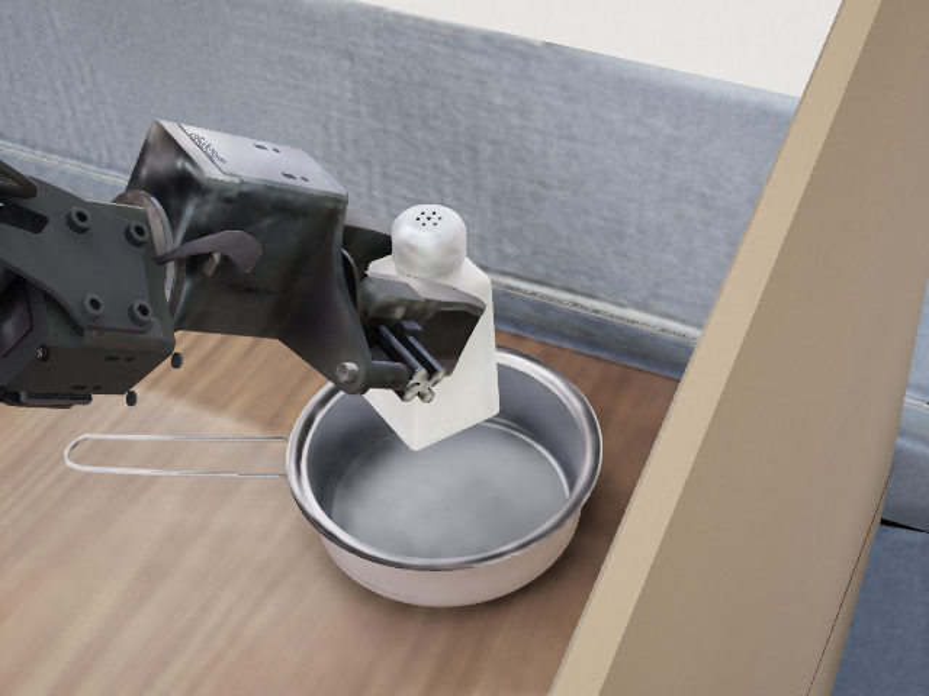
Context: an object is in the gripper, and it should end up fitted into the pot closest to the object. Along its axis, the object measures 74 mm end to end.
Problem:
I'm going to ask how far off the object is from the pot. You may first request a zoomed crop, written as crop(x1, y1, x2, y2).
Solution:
crop(160, 156, 700, 696)
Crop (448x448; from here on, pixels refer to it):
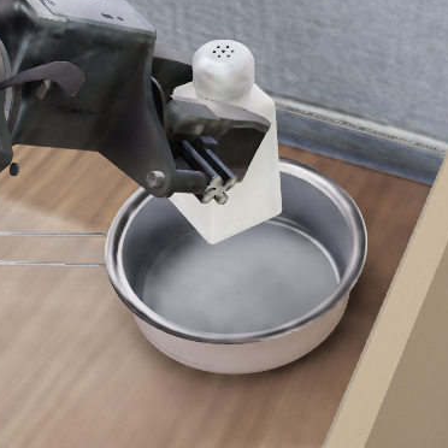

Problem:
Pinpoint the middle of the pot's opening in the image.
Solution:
(235, 239)

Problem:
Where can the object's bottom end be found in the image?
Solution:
(224, 205)

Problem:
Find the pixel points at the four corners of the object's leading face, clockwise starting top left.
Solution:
(165, 197), (236, 166), (283, 214), (210, 247)

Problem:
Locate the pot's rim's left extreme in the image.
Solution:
(114, 251)

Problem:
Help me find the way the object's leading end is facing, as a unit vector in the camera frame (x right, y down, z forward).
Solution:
[-0.01, 0.76, 0.65]

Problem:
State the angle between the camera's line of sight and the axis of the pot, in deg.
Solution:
44°

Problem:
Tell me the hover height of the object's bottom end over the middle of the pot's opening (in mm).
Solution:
3.7 mm

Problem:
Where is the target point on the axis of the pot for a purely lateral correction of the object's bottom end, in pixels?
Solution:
(235, 232)

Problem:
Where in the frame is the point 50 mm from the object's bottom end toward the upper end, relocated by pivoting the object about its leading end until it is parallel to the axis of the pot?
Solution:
(214, 107)

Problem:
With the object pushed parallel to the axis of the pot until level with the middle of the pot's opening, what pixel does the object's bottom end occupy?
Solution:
(224, 212)

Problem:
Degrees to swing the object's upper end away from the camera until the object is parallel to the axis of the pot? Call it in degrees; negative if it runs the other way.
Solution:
-1

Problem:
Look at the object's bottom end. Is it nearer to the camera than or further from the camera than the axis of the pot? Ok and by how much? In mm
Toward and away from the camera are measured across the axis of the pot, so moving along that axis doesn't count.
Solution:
further, 15.5 mm

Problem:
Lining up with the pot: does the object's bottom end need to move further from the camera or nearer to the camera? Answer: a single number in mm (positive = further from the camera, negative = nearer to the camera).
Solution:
-15.5

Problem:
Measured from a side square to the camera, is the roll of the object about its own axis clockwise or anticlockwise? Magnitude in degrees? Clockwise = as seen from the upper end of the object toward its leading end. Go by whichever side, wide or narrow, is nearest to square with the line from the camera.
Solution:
anticlockwise, 32°

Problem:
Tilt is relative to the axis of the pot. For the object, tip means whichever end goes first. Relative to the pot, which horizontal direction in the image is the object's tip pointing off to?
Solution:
Left

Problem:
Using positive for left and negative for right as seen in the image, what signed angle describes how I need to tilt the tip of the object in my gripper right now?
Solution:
-4°
